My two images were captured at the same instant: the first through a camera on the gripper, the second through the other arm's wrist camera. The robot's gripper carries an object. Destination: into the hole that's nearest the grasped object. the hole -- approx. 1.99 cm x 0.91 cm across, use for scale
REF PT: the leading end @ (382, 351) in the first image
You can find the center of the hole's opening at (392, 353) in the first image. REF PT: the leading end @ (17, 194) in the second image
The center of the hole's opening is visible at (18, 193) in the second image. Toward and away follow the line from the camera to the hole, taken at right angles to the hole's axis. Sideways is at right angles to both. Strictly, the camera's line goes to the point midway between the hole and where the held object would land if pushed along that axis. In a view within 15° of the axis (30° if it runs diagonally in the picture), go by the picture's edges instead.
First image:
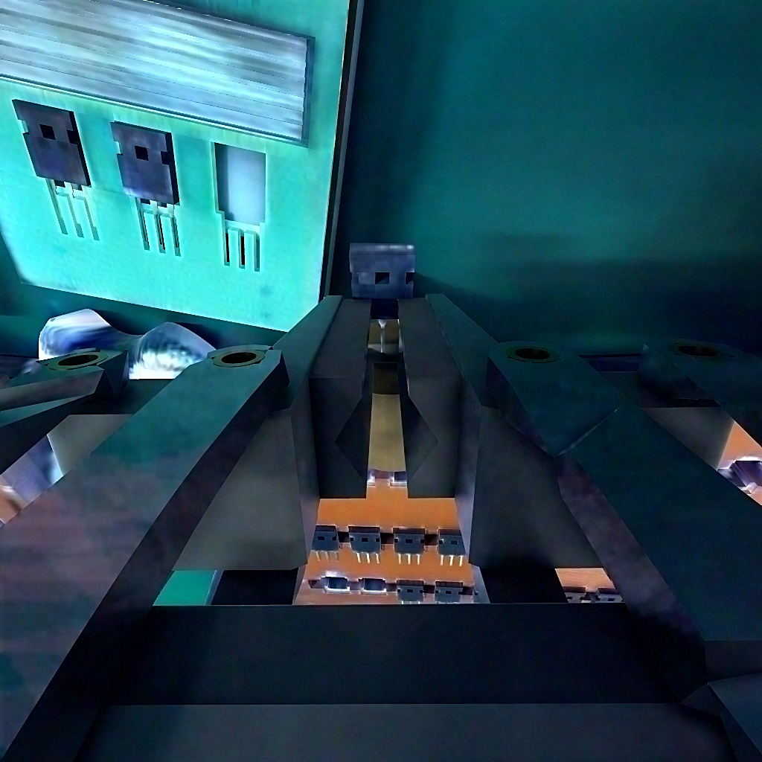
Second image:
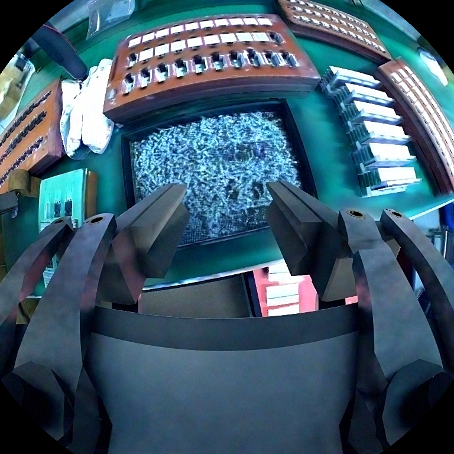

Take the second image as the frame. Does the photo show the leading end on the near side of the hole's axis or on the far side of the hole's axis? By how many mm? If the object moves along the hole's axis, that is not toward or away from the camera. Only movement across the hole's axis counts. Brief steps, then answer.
The second image: leading end at (17, 194), hole at (18, 193)
The first image: leading end at (382, 351), hole at (392, 353)
Let g be the gap along the axis, d the offset away from the second image's camera, and s the offset to the right in the second image
s ≈ -1.5 mm
In the second image it looks 1.1 mm out along the axis: 0.93 g + 0.36 d = 1.1
In the first image it looks -2.9 mm across the axis (right is positive): 0.91 d - 0.42 s = -2.9
Solving: g = 2.7 mm, d = -3.9 mm
Answer: Near side, 3.9 mm

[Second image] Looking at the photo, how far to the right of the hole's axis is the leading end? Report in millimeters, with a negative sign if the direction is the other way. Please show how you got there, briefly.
Leading end at (17, 194), hole at (18, 193)
Gap along the axis ≈ 2.7 mm
Pushed straight in, it lands at (17, 192)
Its miss has a component of 0.8 px left
Scale that way ≈ 0.51 px/mm
Offset = 0.8 / 0.51 = 1.6 mm
Answer: -1.6

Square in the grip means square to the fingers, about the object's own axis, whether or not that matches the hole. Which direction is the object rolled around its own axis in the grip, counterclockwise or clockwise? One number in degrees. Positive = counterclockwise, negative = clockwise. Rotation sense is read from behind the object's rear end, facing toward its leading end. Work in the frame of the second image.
-1

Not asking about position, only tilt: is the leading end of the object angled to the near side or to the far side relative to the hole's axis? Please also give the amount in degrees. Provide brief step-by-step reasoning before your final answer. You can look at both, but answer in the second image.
If it were straight, the object would be seen about 69° from end-on
It's seen about 66° from end-on
Its rear end leans 69 - 66 = 3° to the near side, so its leading end points to the far side
Answer: Far side, 3°

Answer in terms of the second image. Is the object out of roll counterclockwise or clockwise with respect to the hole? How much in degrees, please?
Counterclockwise, 2°
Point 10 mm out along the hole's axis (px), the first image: (391, 326)
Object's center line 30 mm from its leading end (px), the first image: (382, 271)
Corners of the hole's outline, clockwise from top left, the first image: (362, 344), (423, 345), (423, 361), (360, 361)
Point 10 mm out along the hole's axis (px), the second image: (18, 199)
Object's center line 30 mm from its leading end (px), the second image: (14, 212)
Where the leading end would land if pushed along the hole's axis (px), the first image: (383, 358)

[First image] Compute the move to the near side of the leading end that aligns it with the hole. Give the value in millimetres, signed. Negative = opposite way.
-3.0

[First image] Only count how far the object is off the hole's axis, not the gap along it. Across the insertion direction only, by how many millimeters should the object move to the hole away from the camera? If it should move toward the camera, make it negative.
+3.0 mm
